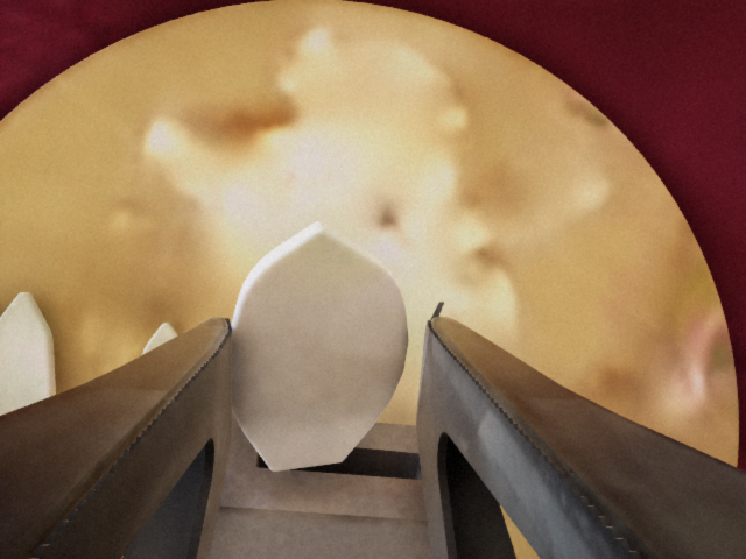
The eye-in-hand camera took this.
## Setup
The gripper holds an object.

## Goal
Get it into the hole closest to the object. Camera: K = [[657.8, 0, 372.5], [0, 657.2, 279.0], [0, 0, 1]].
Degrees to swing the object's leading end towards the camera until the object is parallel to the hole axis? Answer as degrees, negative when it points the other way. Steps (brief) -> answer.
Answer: Leading end at (303, 463)
30 mm back along its center line: (321, 301)
If it were straight, that would be at (322, 302)
The difference has a component of 1.4 px farther from the camera
At about 3.71 px/mm, that's 1.4 / 3.71 = 0.4 mm
Its back end leans asin(0.4 / 30) = 1° that way, so its leading end points closer to the camera
Answer: -1
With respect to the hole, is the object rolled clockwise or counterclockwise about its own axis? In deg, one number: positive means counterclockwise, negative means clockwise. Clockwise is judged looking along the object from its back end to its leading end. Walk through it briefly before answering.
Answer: Across its leading end, its midline runs from (265, 465) to (340, 461)
Matched to the hole, that would run from (265, 460) to (341, 466)
So it's rolled about 10° counterclockwise
Answer: 10
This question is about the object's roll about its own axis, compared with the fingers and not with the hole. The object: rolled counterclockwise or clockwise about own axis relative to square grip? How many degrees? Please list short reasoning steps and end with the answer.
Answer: Across its leading end, its midline runs from (265, 465) to (340, 461)
Square in the fingers, that would run from (265, 461) to (341, 466)
So it's rolled about 10° counterclockwise
Answer: 10° counterclockwise
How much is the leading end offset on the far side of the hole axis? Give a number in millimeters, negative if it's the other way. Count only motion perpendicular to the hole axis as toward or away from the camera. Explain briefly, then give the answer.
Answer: Leading end at (303, 463), hole at (340, 459)
Gap along the axis ≈ 3.9 mm
Pushed straight in, it lands at (301, 481)
Its miss has a component of 26.2 px closer to the camera
Scale that way ≈ 4.42 px/mm
Offset = 26.2 / 4.42 = 5.9 mm
Answer: -5.9
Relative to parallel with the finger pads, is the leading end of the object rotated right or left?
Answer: Left
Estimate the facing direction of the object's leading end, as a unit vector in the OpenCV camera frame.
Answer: [-0.13, 0.88, 0.46]
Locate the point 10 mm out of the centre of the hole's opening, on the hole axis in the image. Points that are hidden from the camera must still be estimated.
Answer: (347, 414)
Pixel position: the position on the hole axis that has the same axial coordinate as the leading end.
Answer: (343, 442)
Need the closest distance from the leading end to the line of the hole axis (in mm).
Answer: 8.4
